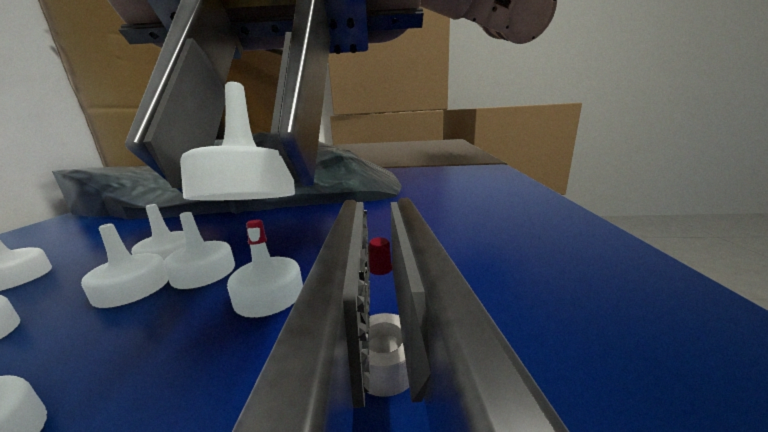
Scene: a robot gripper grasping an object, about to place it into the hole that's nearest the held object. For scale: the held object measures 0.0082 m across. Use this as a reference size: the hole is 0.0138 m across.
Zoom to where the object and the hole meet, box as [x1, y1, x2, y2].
[310, 210, 480, 380]
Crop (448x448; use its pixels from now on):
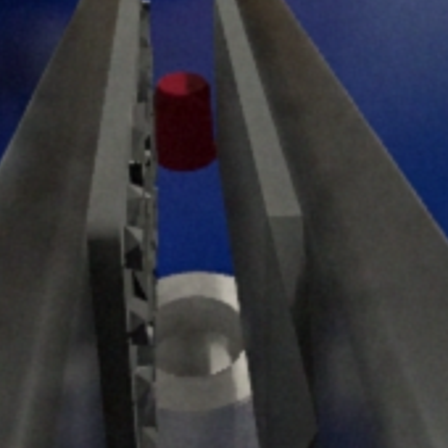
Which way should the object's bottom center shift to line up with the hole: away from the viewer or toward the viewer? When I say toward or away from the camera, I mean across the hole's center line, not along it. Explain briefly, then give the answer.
Bottom at (185, 153), hole at (193, 333)
Gap along the axis ≈ 22.8 mm
Pushed straight in, it lands at (194, 298)
Its miss has a component of 35.2 px away from the viewer
Scale that way ≈ 5.48 px/mm
Offset = 35.2 / 5.48 = 6.4 mm
=> toward
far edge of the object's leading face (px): (184, 136)
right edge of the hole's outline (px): (247, 329)
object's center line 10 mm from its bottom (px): (182, 82)
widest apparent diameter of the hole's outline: 108 px
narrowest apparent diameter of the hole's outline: 81 px
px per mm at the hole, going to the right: 7.8
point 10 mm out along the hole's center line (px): (189, 270)
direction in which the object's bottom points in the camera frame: [0.03, 0.93, 0.37]
